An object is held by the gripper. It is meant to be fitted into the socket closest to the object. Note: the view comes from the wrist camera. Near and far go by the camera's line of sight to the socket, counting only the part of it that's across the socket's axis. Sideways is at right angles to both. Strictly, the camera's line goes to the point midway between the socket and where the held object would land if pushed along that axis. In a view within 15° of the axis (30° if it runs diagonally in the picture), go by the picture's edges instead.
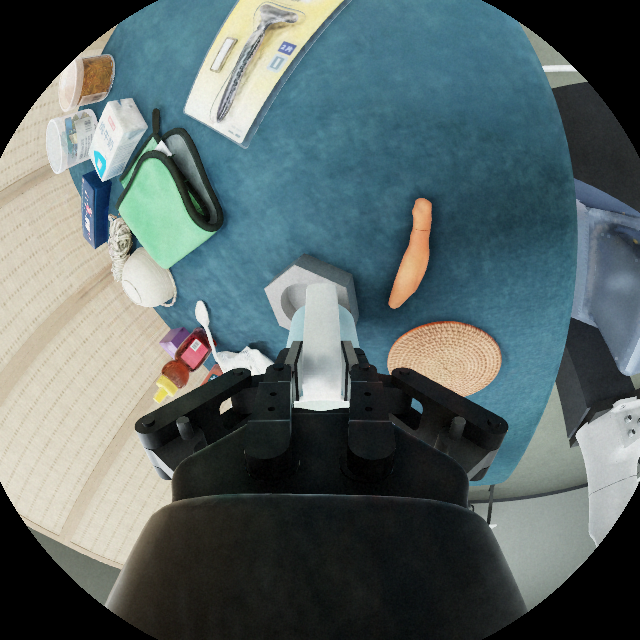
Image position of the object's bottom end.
x=322, y=322
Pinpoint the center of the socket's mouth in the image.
x=308, y=309
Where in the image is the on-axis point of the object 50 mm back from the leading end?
x=322, y=363
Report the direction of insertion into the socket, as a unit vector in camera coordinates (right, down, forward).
[0.32, -0.65, 0.69]
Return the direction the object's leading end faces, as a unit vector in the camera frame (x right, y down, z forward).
[0.01, -0.73, 0.68]
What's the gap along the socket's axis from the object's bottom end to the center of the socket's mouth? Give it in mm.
15.4 mm
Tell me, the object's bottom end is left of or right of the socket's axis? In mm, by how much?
right, 20.6 mm
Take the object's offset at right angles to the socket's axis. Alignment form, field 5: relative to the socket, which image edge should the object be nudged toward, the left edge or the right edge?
Left edge
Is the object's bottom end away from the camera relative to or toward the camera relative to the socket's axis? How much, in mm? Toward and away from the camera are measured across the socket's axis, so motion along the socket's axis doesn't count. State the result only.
toward, 8.3 mm
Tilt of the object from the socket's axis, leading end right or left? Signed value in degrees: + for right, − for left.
-19
